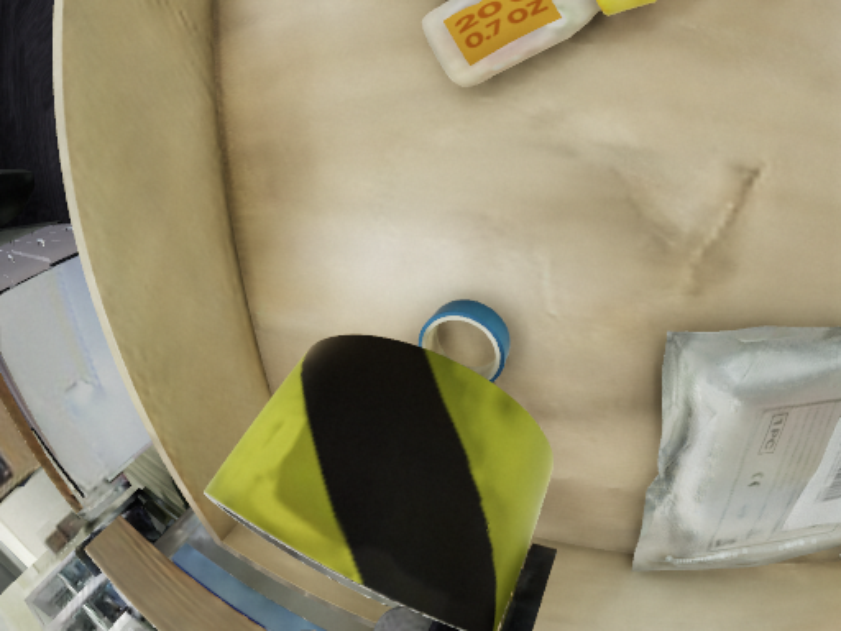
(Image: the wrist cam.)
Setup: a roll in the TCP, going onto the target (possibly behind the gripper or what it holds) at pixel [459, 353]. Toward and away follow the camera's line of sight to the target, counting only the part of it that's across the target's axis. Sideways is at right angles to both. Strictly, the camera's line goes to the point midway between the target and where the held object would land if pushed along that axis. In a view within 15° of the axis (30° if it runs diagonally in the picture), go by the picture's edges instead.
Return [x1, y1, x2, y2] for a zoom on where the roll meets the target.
[250, 241, 640, 631]
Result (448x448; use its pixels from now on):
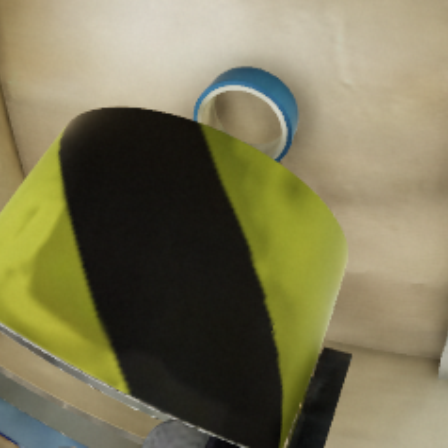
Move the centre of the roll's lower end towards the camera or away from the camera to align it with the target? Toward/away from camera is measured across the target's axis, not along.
towards
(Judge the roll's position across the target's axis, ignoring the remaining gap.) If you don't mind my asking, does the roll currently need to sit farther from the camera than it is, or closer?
closer
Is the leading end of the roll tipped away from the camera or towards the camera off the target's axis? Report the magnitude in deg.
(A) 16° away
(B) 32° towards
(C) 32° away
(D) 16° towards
D
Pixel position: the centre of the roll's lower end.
(194, 219)
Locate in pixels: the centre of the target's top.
(240, 128)
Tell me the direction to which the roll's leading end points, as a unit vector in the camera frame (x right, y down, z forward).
[0.40, -0.65, 0.64]
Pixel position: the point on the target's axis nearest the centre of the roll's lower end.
(197, 198)
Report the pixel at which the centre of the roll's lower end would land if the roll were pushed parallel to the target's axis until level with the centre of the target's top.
(236, 147)
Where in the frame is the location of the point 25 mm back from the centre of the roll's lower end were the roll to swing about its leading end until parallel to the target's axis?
(153, 283)
